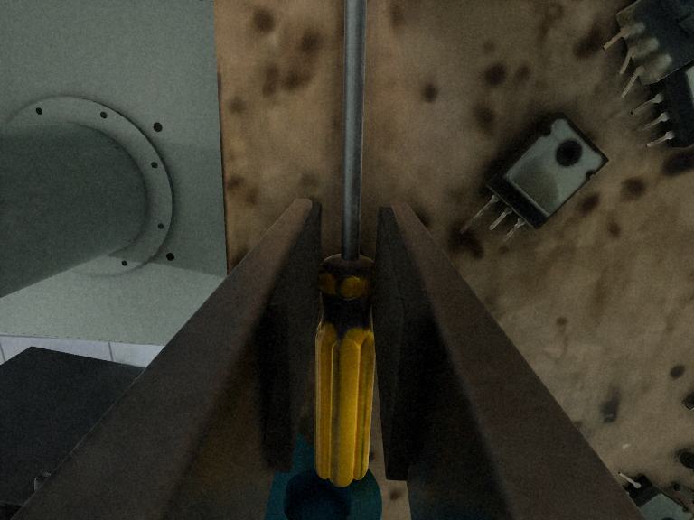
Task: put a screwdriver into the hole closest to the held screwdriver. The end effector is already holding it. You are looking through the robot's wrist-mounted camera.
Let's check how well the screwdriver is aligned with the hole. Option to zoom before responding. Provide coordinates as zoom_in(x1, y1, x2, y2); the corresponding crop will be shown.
zoom_in(220, 230, 510, 520)
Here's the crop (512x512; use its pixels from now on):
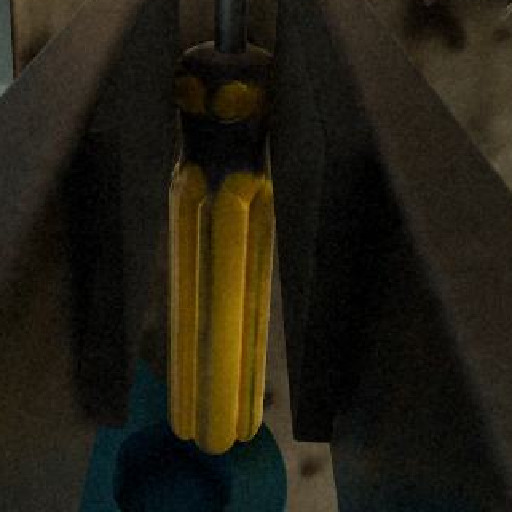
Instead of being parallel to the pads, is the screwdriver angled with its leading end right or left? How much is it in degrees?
Right, 1 deg
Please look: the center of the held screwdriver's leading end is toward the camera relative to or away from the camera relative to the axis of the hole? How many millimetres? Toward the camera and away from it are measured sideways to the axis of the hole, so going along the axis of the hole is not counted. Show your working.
Leading end at x=214, y=418, hole at x=173, y=471
Gap along the axis ≈ 0.9 mm
Pushed straight in, it lands at x=214, y=422
Its miss has a component of 49.7 px away from the camera
Scale that way ≈ 5.22 px/mm
Offset = 49.7 / 5.22 = 9.5 mm
So: Away, 9.5 mm
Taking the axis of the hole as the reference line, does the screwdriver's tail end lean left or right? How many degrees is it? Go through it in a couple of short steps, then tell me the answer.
Leading end at x=214, y=418
50 mm back along its center line: x=222, y=164
If it were straight, that would be at x=225, y=165
The difference has a component of 3.1 px left
At about 6.55 px/mm, that's 3.1 / 6.55 = 0.5 mm
Its tail end leans asin(0.5 / 50) = 1° that way, so its leading end points right
So: Left, 1 deg
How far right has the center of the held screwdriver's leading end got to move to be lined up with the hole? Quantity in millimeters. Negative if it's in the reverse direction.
-6.7
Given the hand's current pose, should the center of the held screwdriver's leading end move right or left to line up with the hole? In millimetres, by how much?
Left, 6.7 mm
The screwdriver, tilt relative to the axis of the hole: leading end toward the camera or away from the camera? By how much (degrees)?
0 deg
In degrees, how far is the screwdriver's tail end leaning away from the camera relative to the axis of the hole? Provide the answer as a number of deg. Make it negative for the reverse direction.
0
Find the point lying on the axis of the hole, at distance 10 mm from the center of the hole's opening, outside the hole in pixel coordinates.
x=174, y=424
